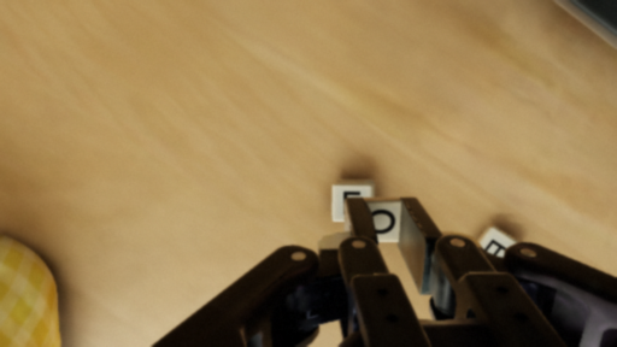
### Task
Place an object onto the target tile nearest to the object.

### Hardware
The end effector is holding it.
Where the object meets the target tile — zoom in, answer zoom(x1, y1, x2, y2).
zoom(310, 110, 470, 270)
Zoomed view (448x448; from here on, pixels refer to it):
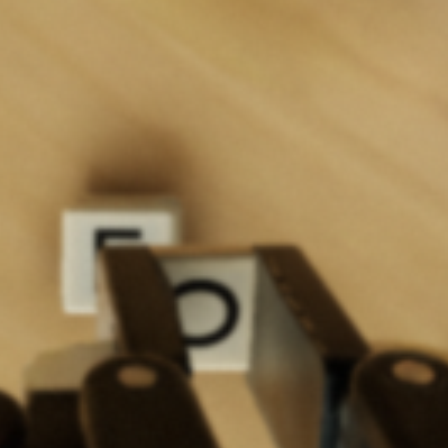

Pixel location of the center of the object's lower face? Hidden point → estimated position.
(193, 301)

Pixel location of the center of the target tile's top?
(118, 261)

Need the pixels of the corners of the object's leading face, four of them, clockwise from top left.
(132, 242), (262, 242), (252, 358), (127, 359)

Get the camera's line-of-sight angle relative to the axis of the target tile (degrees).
14 degrees

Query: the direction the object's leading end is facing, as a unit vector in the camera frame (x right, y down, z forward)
[-0.02, -0.33, 0.94]

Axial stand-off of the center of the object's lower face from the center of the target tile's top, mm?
Can't tell exactly when looking along the axis: probably 21 to 42 mm. A look from the side would settle it.

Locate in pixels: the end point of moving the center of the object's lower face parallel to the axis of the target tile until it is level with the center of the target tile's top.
(178, 259)

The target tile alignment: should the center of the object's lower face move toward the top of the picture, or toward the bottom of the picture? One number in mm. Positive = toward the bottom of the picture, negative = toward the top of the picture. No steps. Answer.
0.5

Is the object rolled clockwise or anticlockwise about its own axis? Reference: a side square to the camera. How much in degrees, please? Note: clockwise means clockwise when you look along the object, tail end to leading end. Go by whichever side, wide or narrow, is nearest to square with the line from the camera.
Clockwise, 24 degrees

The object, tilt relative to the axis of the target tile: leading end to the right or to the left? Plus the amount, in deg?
Unclear from this view: somewhere between 13 degrees left and 15 degrees right. I'd look again from closer, or from another side.

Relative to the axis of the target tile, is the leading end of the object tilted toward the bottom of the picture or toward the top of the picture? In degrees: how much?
Hard to tell from this view: somewhere between 15 degrees up and 13 degrees down. I'd look again from closer, or from another side.

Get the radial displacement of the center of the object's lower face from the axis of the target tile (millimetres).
10.1 mm
